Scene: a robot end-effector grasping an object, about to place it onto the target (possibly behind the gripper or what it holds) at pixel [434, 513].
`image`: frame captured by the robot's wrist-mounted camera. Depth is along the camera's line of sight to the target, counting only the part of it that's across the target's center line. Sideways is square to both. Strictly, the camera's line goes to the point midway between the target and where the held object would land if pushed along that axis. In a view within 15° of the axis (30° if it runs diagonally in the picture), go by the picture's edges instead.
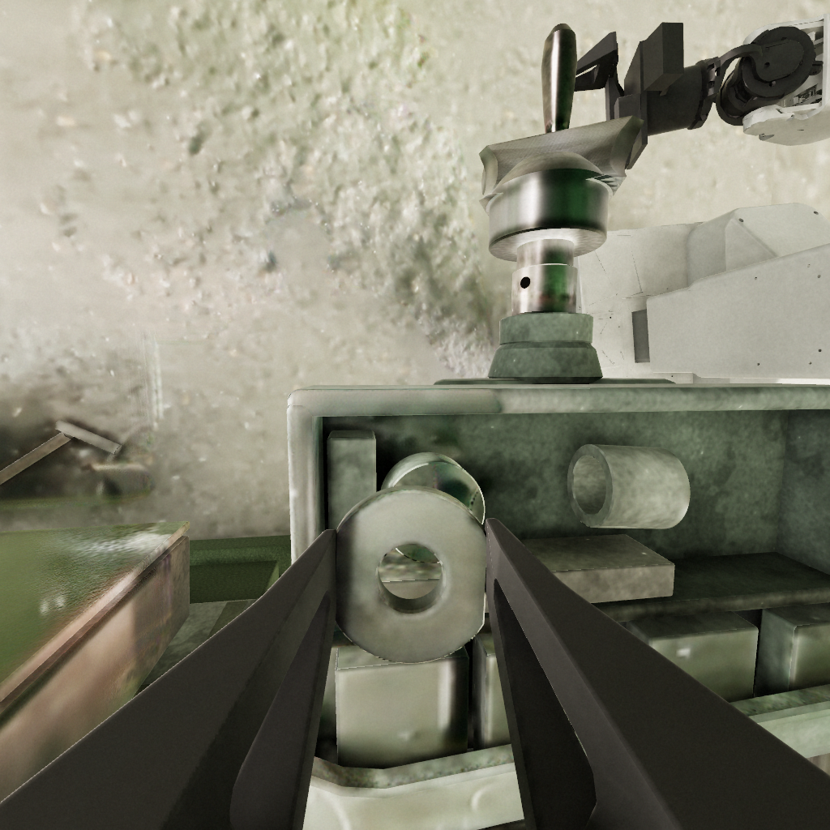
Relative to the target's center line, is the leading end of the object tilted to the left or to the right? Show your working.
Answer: Leading end at [410, 567]
10 mm back along its center line: [409, 584]
If it were straight, that would be at [415, 586]
The difference has a component of 4.1 px to the left
At about 4.01 px/mm, that's 4.1 / 4.01 = 1.0 mm
Its rear end leans asin(1.0 / 10) = 6° that way, so its leading end points to the right
Final answer: right
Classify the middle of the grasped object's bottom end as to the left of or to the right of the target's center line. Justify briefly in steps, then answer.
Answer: Leading end at [410, 567], target at [434, 513]
Gap along the axis ≈ 41.7 mm
Pushed straight on, it lands at [396, 515]
Its miss has a component of 36.2 px to the left
Scale that way ≈ 2.63 px/mm
Offset = 36.2 / 2.63 = 13.8 mm
Final answer: left
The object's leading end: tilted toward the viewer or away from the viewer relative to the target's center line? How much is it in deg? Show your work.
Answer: If it were straight, the object would be seen about 28° from end-on
It's seen about 23° from end-on
Its rear end leans 28 - 23 = 5° toward the viewer, so its leading end points away from the viewer
Final answer: away, 5 degrees
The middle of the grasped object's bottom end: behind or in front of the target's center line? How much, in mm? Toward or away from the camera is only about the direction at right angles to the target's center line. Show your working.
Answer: Leading end at [410, 567], target at [434, 513]
Gap along the axis ≈ 41.7 mm
Pushed straight on, it lands at [396, 515]
Its miss has a component of 14.2 px toward the viewer
Scale that way ≈ 2.5 px/mm
Offset = 14.2 / 2.5 = 5.7 mm
Final answer: in front, 5.7 mm
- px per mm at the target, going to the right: 2.6
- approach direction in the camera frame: [-0.14, -0.10, 0.99]
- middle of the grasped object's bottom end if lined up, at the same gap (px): [462, 564]
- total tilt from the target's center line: 8 degrees
